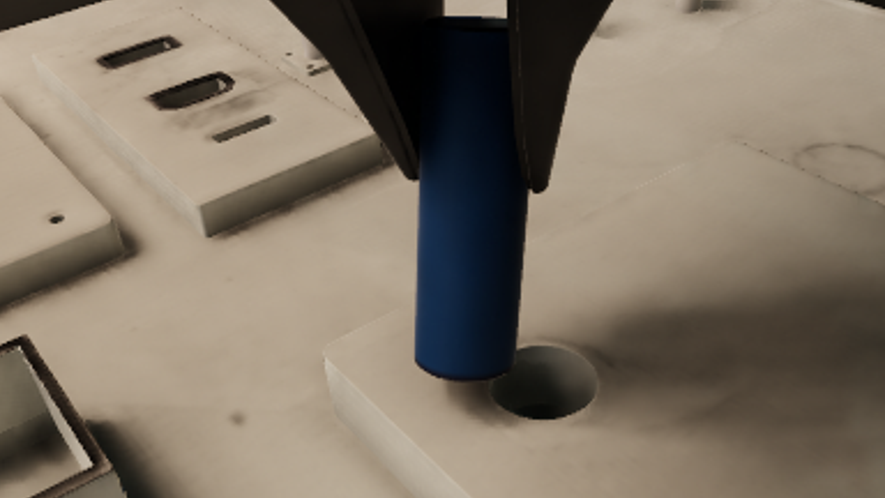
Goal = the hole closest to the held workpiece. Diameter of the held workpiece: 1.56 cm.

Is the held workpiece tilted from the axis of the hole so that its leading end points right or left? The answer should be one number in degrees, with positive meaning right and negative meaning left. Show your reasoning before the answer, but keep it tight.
Leading end at (464,361)
30 mm back along its center line: (474,167)
If it were straight, that would be at (453,191)
The difference has a component of 19.8 px right
At about 7.37 px/mm, that's 19.8 / 7.37 = 2.7 mm
Its rear end leans asin(2.7 / 30) = 5° that way, so its leading end points left
Answer: -5
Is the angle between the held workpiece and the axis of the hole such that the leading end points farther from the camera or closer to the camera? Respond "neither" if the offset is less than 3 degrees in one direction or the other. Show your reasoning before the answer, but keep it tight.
If it were straight, the held workpiece would be seen about 48° from end-on
It's seen about 65° from end-on
Its rear end leans 65 - 48 = 17° farther from the camera, so its leading end points closer to the camera
Answer: Closer
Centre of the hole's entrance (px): (542,380)
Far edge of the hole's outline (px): (540,345)
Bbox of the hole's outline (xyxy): [488, 345, 597, 419]
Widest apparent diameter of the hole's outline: 109 px
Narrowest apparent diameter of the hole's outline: 73 px
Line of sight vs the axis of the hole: 47 degrees
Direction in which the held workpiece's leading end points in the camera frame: [-0.03, 0.90, 0.44]
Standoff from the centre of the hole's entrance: 6.3 mm
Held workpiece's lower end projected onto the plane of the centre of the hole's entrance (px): (466,390)
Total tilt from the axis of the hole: 17 degrees
